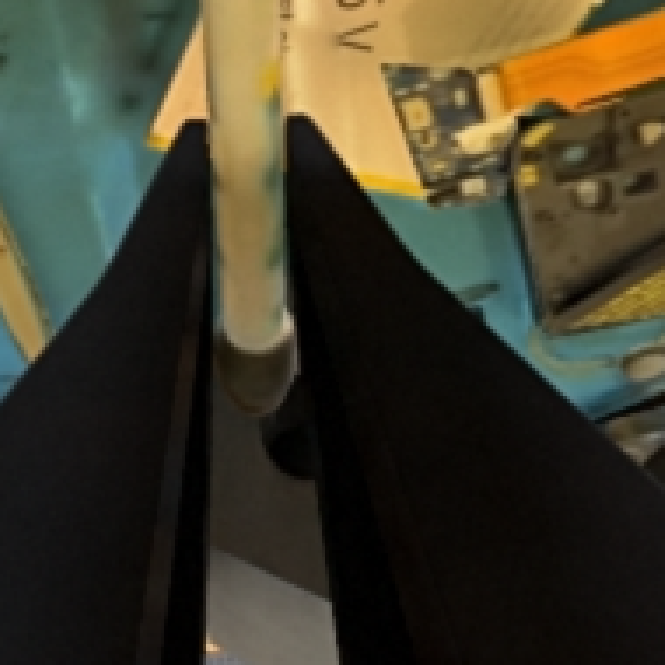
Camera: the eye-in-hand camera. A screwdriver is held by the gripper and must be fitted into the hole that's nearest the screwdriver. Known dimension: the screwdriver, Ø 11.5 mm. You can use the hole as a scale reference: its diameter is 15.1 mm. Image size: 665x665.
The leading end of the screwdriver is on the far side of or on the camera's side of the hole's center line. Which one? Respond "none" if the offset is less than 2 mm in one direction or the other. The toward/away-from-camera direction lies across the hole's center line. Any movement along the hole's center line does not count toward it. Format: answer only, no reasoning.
Camera's side
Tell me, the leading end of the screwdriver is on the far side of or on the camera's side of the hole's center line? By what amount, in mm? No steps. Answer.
7 mm to the camera's side
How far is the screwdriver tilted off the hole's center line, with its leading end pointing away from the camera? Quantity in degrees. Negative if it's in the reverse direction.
-4
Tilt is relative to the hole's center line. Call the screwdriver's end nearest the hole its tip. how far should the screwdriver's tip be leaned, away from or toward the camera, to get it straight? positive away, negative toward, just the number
+4°
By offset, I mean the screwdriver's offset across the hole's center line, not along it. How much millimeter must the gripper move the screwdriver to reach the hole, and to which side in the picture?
7 mm to the right
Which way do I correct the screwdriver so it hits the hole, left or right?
right
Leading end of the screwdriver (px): [256, 380]
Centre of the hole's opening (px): [305, 424]
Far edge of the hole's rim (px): [303, 373]
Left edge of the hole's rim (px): [259, 424]
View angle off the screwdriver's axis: 30°
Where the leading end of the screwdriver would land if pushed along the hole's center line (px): [261, 472]
